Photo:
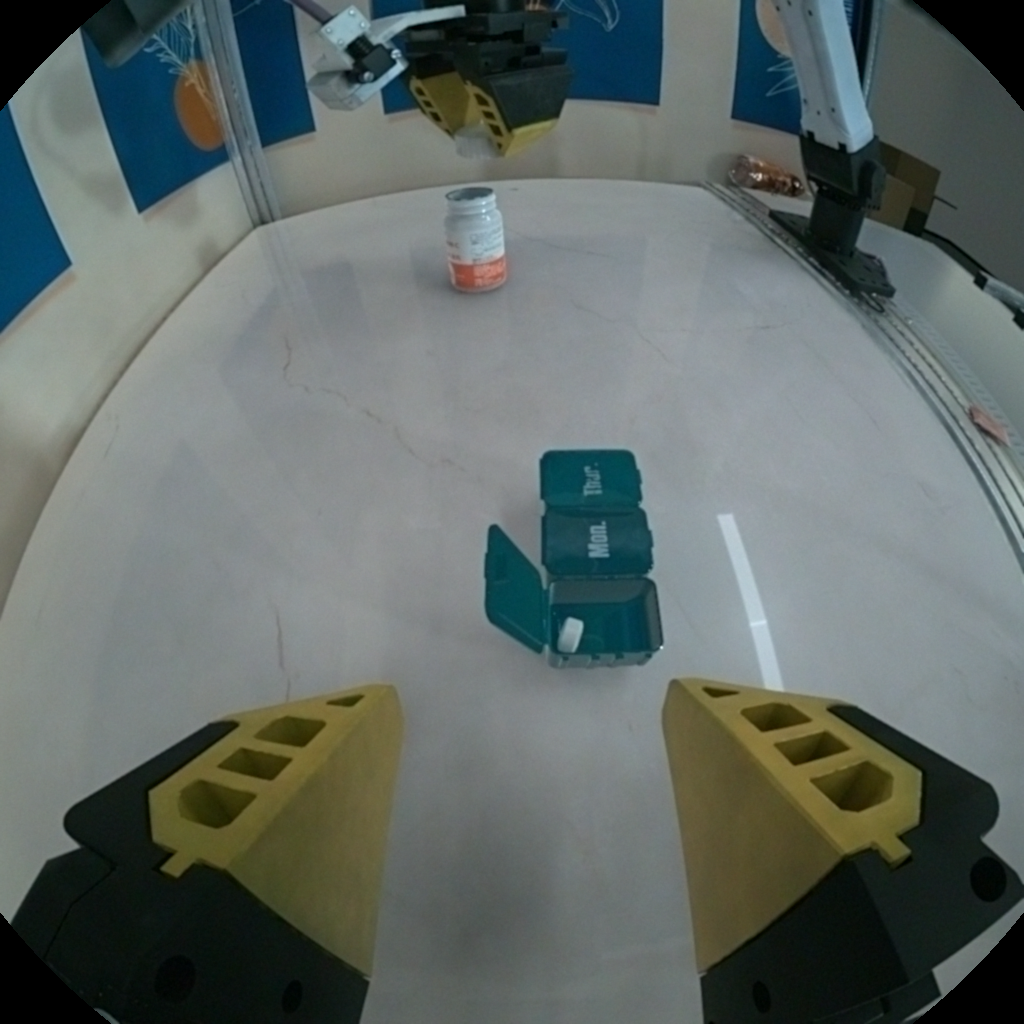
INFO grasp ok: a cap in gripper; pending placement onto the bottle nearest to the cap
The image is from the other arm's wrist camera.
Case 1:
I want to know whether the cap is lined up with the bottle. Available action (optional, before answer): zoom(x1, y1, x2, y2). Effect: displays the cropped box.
zoom(410, 80, 580, 250)
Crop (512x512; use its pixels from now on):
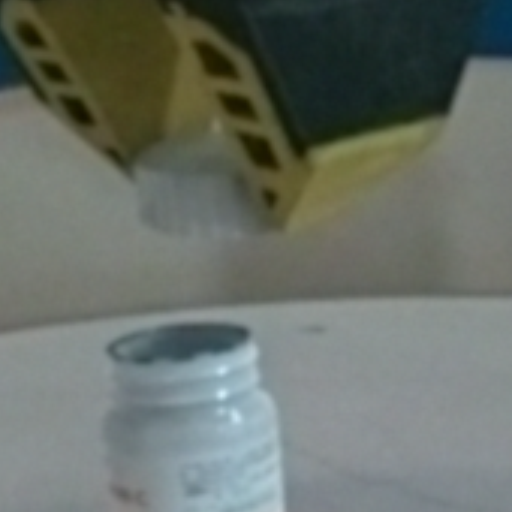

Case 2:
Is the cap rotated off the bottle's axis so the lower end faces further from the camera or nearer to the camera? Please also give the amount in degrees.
9 deg further

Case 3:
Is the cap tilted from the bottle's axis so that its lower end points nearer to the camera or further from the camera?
Further

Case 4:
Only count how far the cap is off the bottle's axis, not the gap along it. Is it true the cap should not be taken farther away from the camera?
No

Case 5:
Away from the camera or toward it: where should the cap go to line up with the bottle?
Away from it

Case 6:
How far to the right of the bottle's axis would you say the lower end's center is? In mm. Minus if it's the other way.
15.7

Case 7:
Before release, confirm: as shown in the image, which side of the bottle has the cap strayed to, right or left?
Right
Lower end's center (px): (235, 209)
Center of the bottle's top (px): (178, 339)
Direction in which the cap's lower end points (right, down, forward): [0.03, 0.43, 0.90]
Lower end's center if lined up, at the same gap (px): (164, 206)
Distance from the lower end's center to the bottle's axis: 21.9 mm
